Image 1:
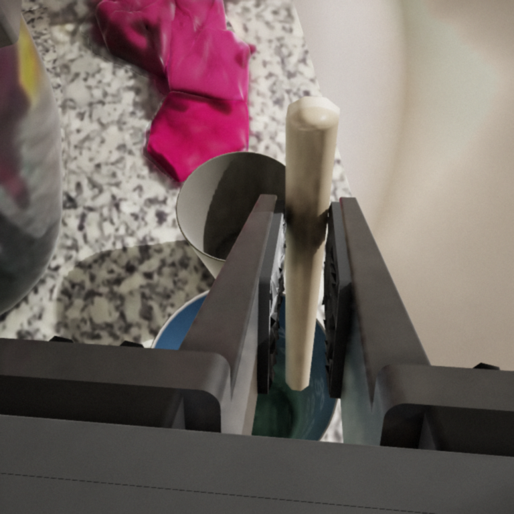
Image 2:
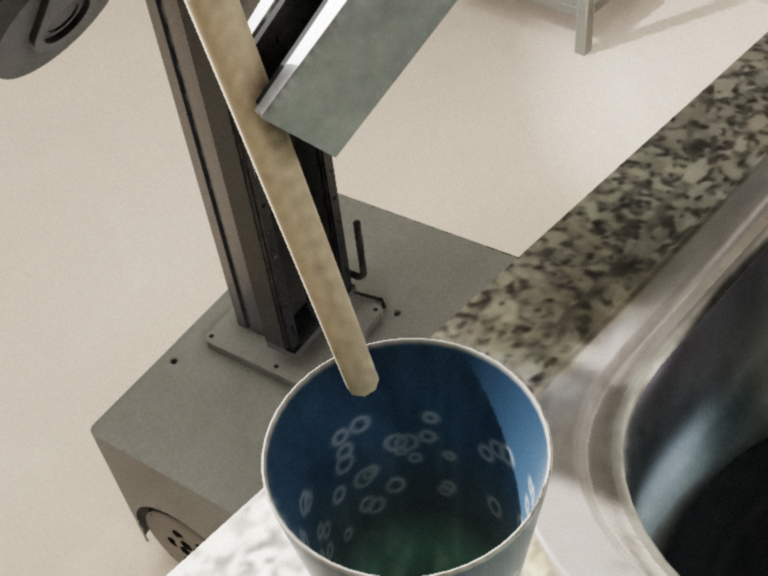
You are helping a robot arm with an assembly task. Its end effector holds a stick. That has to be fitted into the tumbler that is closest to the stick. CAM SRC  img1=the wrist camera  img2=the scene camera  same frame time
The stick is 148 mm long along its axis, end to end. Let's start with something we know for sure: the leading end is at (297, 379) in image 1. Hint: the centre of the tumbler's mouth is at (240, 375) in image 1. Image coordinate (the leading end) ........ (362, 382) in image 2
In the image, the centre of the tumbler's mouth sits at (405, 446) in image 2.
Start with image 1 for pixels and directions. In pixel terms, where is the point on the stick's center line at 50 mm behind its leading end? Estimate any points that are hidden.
(300, 330)
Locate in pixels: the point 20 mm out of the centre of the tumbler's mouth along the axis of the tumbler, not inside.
(237, 365)
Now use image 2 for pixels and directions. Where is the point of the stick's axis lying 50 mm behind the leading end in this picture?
(324, 285)
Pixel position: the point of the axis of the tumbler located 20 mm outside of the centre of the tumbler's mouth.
(400, 406)
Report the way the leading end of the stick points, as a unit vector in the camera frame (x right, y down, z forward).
[0.20, 0.62, 0.76]
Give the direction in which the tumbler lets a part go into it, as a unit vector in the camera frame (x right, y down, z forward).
[0.08, 0.70, 0.71]
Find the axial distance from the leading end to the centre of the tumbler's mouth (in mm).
5 mm
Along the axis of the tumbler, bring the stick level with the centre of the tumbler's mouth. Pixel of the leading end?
(364, 392)
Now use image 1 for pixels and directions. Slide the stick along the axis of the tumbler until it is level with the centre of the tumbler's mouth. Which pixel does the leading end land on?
(297, 381)
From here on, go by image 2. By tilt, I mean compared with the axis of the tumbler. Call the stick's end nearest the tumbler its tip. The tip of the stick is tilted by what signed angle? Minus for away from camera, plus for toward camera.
-4°
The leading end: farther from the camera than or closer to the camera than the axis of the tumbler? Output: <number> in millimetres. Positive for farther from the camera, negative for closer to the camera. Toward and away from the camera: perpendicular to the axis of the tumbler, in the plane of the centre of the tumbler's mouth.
23
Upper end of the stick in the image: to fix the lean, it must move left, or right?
right
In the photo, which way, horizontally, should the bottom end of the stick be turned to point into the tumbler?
Left
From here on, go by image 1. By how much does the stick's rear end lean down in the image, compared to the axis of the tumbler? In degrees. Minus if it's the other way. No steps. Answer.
-8
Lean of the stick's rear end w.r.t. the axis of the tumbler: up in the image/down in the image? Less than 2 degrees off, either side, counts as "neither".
up
